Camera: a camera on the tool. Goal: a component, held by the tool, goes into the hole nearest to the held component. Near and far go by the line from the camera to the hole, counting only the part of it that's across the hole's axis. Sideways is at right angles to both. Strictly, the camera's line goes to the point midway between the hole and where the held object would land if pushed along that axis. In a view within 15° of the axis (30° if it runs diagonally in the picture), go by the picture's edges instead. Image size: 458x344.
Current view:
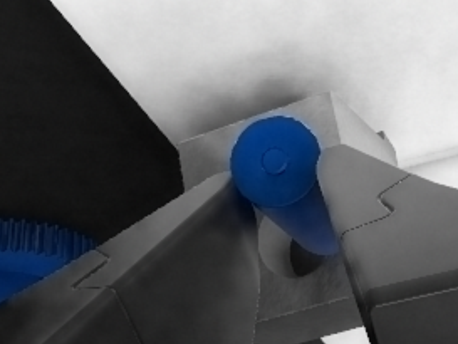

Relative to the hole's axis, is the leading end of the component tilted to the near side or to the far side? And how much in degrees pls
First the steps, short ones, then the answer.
Leading end at (325, 220)
50 mm back along its center line: (275, 160)
If it were straight, that would be at (211, 157)
The difference has a component of 54.9 px to the near side
At about 5.71 px/mm, that's 54.9 / 5.71 = 9.6 mm
Its tail end leans asin(9.6 / 50) = 11° that way, so its leading end points to the far side
Answer: far side, 11°
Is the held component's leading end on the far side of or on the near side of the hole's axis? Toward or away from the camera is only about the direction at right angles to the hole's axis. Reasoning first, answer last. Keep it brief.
Leading end at (325, 220), hole at (294, 236)
Gap along the axis ≈ 1.6 mm
Pushed straight in, it lands at (328, 222)
Its miss has a component of 23.4 px to the near side
Scale that way ≈ 4.37 px/mm
Offset = 23.4 / 4.37 = 5.4 mm
Answer: near side
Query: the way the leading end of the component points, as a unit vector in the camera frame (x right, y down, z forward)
[0.14, 0.23, 0.96]
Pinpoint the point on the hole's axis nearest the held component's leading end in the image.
(291, 235)
